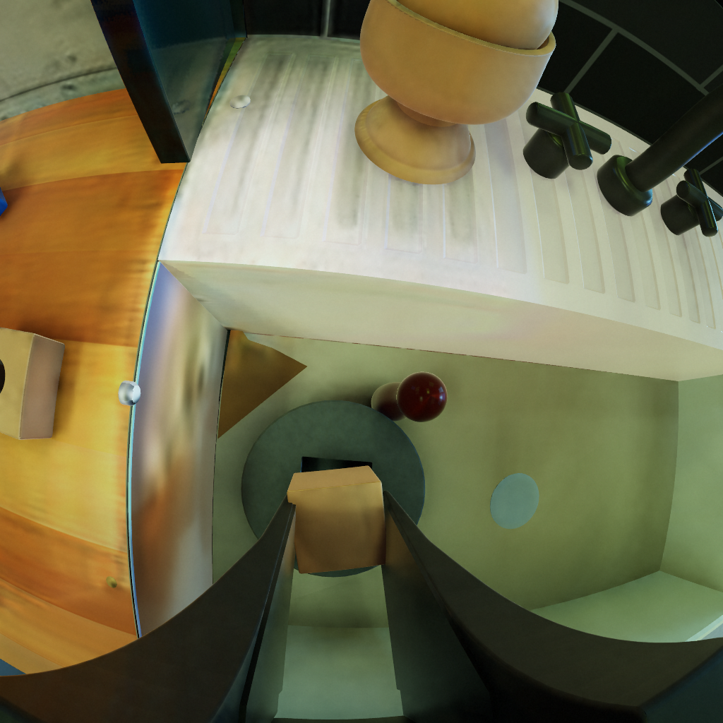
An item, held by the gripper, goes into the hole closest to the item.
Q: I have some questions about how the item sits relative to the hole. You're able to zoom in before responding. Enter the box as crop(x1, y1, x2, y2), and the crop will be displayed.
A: crop(270, 420, 410, 560)
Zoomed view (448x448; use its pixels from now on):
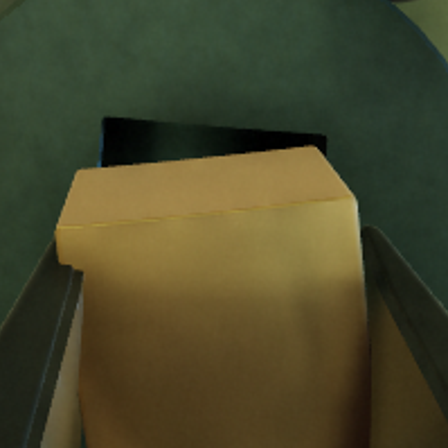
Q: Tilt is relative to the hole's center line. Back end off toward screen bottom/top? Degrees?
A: Toward screen bottom, 2°
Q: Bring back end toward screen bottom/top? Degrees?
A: Toward screen top, 2°
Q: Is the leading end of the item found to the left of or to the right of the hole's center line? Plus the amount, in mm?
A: 0 mm
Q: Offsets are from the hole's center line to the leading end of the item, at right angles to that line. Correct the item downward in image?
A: No
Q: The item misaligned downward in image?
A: Yes
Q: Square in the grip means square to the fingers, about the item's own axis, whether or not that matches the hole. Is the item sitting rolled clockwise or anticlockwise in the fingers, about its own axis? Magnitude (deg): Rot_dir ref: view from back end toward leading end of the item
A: anticlockwise, 9°
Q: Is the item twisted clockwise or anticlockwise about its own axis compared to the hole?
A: anticlockwise
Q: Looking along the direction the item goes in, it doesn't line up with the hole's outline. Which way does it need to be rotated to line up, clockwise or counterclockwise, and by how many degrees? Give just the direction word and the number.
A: clockwise 11
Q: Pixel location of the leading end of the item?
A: (209, 272)
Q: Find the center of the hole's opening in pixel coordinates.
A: (206, 235)
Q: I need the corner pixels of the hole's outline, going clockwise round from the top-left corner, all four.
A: (101, 115), (328, 134), (308, 346), (85, 330)
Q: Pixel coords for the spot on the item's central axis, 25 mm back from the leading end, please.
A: (220, 338)
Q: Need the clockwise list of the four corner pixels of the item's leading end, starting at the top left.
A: (75, 169), (317, 144), (339, 365), (104, 391)
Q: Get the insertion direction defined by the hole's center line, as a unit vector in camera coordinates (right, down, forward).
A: [-0.12, 0.14, 0.98]
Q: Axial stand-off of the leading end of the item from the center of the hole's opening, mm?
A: Unclear when looking along the axis: about 5 to 22 mm. A look from the side would help.
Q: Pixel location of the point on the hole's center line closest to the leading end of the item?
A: (211, 258)
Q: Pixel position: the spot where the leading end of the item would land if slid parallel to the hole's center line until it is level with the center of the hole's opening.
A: (204, 247)
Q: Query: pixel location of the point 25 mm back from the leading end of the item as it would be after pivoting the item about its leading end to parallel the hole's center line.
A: (223, 330)
